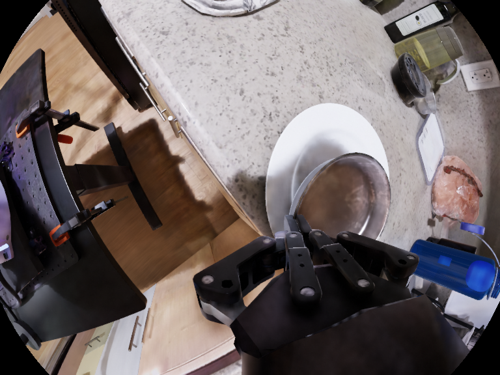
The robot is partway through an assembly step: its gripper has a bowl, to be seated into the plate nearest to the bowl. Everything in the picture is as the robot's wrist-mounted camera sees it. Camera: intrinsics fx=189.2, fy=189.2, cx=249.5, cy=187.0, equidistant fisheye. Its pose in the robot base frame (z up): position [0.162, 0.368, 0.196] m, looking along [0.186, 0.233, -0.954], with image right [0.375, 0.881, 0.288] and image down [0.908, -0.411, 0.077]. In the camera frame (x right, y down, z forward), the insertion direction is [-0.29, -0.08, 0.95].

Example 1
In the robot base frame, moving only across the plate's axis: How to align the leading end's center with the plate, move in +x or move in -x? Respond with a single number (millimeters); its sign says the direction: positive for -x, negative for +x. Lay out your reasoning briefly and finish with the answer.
Move down in the image ≈ -27.5 mm, along [0.83, -0.56, 0.00]
Move away from the camera ≈ 30.0 mm, along [0.56, 0.83, 0.00]
x: -27.5 × 0.83 + 30.0 × 0.56 = -6.0 mm
Answer: 6.0
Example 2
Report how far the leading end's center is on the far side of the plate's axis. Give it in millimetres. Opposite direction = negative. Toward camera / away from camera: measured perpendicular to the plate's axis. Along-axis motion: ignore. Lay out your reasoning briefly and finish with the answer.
Leading end at (335, 211), plate at (345, 189)
Gap along the axis ≈ 20.2 mm
Pushed straight in, it lands at (324, 208)
Its miss has a component of 17.1 px towards the camera
Scale that way ≈ 0.57 px/mm
Offset = 17.1 / 0.57 = 30.0 mm
Answer: -30.0
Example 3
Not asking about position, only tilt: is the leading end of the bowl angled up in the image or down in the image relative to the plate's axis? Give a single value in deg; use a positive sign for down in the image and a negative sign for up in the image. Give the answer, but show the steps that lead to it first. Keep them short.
Leading end at (335, 211)
20 mm back along its center line: (346, 218)
If it were straight, that would be at (348, 215)
The difference has a component of 3.2 px down in the image
At about 0.98 px/mm, that's 3.2 / 0.98 = 3.3 mm
Its tail end leans asin(3.3 / 20) = 9° that way, so its leading end points up in the image
Answer: -9
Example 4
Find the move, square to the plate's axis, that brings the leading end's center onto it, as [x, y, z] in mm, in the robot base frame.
[-6.1, 40.3, 0.0]
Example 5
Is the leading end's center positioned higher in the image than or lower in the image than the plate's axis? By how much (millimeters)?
lower, 27.5 mm
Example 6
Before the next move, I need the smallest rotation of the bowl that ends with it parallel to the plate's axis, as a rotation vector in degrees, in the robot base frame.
[-8, -6, 0]
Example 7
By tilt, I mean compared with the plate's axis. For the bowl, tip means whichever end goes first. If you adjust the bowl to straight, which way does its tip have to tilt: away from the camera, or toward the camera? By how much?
Toward the camera, 3 degrees
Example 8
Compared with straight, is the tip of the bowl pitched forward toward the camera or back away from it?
The tip is pitched back away from the camera.
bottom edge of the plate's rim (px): (326, 267)
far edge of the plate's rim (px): (386, 200)
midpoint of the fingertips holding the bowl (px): (292, 225)
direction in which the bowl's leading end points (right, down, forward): [-0.21, -0.23, 0.95]
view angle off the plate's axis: 46°
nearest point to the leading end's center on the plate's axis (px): (357, 191)
